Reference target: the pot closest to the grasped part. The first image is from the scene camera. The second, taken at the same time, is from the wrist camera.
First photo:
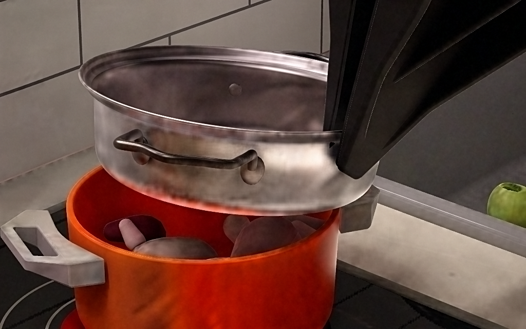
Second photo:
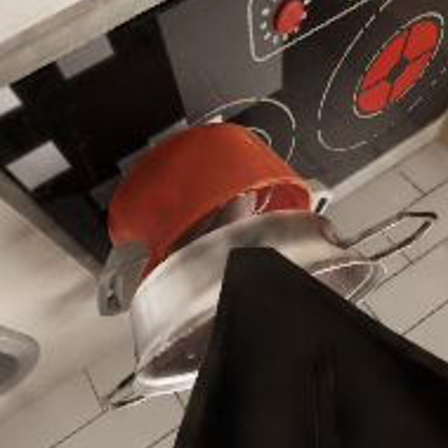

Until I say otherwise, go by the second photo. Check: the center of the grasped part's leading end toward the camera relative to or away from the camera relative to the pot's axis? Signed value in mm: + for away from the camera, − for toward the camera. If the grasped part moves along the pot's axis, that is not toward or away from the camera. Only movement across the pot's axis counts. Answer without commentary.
-7.9
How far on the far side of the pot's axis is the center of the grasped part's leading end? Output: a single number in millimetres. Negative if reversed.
-7.9
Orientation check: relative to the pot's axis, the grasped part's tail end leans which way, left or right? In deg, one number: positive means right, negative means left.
-10
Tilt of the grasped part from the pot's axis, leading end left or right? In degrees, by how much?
right, 10°
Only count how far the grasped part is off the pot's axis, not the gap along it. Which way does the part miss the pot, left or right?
left
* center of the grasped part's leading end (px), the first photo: (232, 176)
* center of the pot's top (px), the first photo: (203, 198)
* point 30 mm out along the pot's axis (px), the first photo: (202, 107)
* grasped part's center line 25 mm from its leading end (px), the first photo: (241, 96)
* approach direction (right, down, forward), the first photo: [0.00, 0.91, 0.41]
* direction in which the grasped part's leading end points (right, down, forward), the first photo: [-0.11, 0.95, 0.29]
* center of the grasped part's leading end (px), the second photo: (231, 269)
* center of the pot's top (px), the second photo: (233, 254)
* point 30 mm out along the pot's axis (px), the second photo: (276, 312)
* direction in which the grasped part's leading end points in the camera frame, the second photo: [-0.40, -0.81, 0.43]
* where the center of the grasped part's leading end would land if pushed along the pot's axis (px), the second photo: (220, 254)
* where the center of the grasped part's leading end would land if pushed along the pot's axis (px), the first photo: (232, 199)
